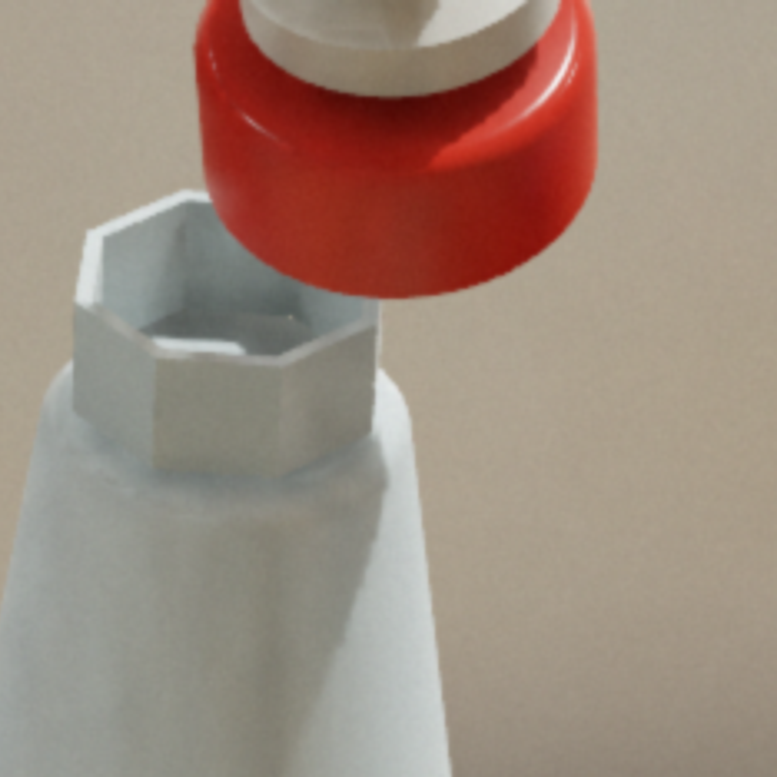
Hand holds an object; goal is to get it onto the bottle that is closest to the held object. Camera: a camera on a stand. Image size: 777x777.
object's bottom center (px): (400, 153)
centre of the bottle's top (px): (231, 277)
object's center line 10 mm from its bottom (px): (395, 68)
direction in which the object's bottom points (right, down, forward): [0.04, 0.64, 0.76]
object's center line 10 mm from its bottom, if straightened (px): (405, 50)
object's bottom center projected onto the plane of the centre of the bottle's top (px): (391, 308)

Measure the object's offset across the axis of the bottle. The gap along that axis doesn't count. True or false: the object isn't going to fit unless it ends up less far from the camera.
False

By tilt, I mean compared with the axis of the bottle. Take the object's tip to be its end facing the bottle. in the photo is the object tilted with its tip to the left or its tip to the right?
right

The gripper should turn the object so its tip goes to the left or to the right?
So the tip goes to the left.

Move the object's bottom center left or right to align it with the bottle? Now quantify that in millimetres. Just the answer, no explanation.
left, 14 mm

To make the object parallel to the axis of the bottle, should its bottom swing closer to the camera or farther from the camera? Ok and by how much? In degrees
closer, 13.4 deg

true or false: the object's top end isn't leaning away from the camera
true
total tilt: 14.2 deg
